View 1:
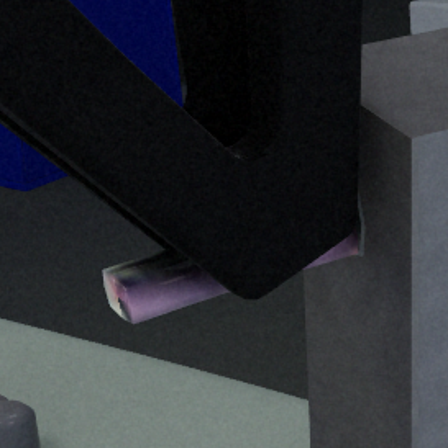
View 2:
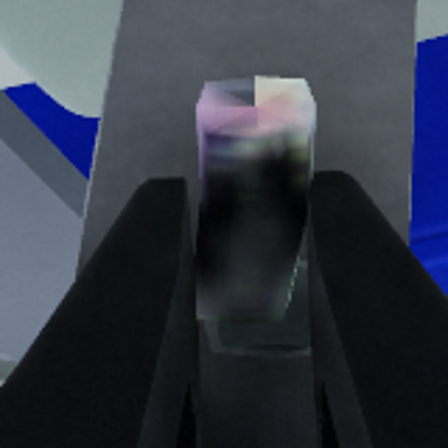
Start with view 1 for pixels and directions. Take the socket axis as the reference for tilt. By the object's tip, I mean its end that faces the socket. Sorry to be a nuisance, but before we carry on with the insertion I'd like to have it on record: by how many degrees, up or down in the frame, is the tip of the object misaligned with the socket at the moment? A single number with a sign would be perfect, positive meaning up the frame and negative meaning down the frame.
+3°
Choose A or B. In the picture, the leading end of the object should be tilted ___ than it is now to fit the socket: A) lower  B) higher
A
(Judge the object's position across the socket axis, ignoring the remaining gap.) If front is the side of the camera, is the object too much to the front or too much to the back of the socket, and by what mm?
Too much to the front, 2.9 mm.
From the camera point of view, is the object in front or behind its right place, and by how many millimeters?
In front, 2.9 mm
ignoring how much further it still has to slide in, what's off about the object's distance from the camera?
it's too close
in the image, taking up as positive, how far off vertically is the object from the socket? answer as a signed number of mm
-1.6 mm
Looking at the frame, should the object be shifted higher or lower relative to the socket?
Higher
